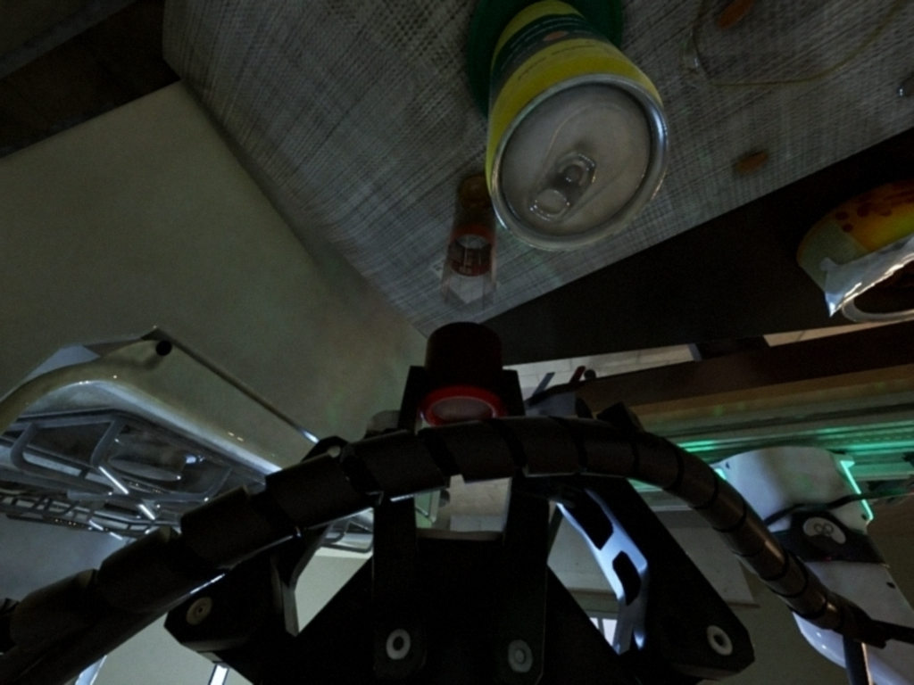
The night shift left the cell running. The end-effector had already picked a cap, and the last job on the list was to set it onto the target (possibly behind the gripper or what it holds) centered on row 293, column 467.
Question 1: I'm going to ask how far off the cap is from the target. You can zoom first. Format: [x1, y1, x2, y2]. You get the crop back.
[360, 250, 580, 470]
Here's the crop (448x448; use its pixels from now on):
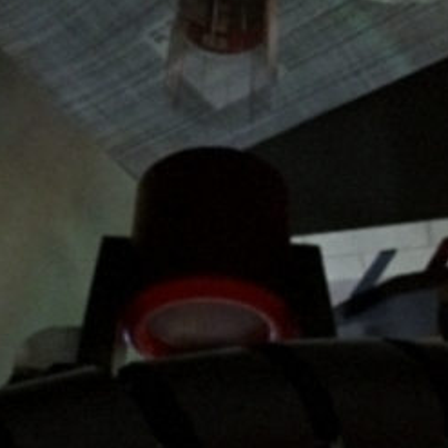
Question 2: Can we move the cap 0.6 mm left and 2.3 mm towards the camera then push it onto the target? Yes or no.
No. Swing the cap's back end 3.1° left and 3.0° away from the camera, pivoting on its leading end. Then make that move, and push it straight on.
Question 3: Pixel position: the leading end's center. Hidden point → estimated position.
(212, 200)
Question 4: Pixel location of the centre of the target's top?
(219, 89)
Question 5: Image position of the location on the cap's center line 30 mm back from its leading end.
(211, 303)
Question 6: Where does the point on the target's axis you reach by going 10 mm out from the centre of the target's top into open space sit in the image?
(217, 114)
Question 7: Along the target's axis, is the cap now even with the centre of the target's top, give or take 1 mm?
No
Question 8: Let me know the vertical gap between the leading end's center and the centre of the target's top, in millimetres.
38.3 mm
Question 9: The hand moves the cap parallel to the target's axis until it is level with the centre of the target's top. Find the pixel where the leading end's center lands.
(220, 95)
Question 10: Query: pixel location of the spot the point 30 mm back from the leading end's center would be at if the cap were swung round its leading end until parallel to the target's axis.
(203, 306)
